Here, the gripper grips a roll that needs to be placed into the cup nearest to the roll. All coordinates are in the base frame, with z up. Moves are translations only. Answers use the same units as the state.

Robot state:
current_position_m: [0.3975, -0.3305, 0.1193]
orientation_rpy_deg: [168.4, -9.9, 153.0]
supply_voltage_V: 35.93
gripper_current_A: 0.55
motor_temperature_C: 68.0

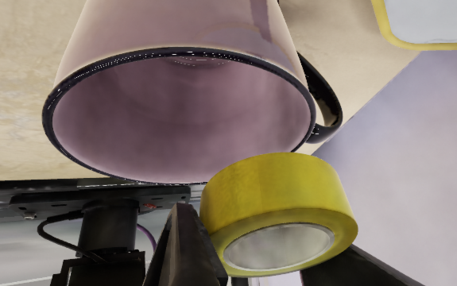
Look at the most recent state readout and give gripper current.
0.55 A
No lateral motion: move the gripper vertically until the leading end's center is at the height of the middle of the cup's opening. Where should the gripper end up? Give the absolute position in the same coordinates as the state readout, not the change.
[0.3975, -0.3305, 0.0939]
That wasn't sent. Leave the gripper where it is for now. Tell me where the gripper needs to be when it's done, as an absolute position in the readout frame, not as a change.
[0.3975, -0.3305, 0.1193]
